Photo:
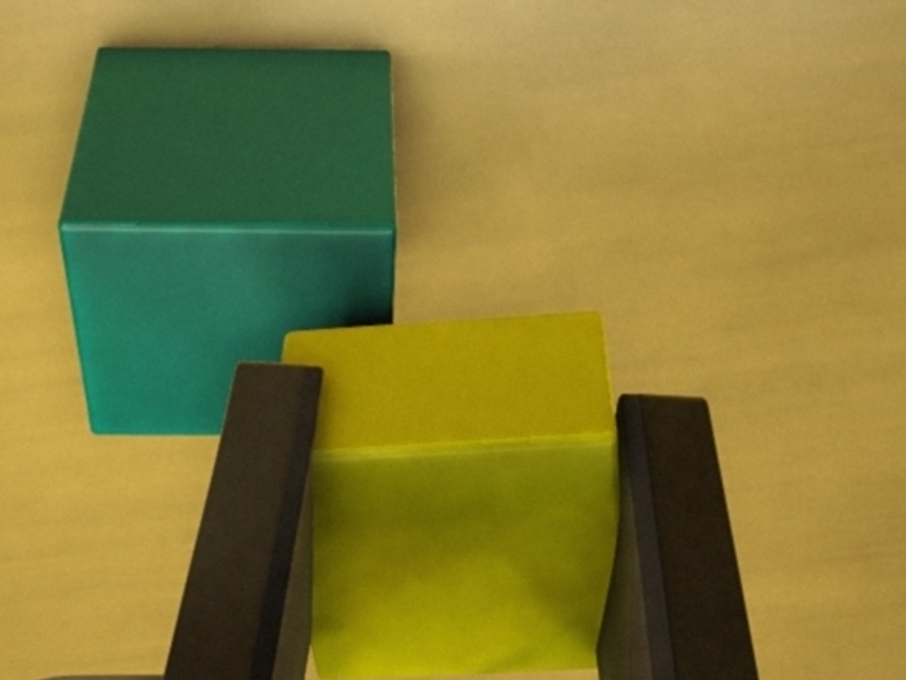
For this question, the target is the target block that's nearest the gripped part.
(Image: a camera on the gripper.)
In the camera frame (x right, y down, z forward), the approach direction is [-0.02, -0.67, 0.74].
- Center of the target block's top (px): (233, 339)
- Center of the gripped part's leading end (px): (456, 437)
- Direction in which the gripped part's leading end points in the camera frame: [0.04, -0.59, 0.81]
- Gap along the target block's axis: 12 mm
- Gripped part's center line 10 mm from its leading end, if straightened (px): (463, 531)
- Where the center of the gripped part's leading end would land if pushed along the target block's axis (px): (449, 335)
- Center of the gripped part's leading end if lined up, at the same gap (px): (225, 441)
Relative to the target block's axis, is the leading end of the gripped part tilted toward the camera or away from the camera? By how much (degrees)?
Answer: Away, 6°
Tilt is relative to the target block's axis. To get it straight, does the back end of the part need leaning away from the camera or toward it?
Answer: Away from the camera
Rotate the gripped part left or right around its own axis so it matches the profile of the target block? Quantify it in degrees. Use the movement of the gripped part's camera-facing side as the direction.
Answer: Right, 9°
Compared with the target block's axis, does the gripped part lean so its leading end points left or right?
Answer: Right
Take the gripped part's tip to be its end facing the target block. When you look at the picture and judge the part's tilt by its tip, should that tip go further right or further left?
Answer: The tip should go further left.
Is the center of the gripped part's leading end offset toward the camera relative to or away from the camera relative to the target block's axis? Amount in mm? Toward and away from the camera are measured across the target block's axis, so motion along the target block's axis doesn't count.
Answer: Toward, 1 mm
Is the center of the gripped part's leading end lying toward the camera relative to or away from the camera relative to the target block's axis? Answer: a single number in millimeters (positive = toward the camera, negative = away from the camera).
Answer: 1
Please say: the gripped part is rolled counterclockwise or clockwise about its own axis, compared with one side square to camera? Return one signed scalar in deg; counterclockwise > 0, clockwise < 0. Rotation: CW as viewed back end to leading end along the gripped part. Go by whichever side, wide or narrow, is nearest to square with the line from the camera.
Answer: 6
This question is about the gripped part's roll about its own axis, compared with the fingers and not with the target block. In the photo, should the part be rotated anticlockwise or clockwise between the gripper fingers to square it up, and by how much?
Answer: It should be rotated 9° clockwise between the fingers.
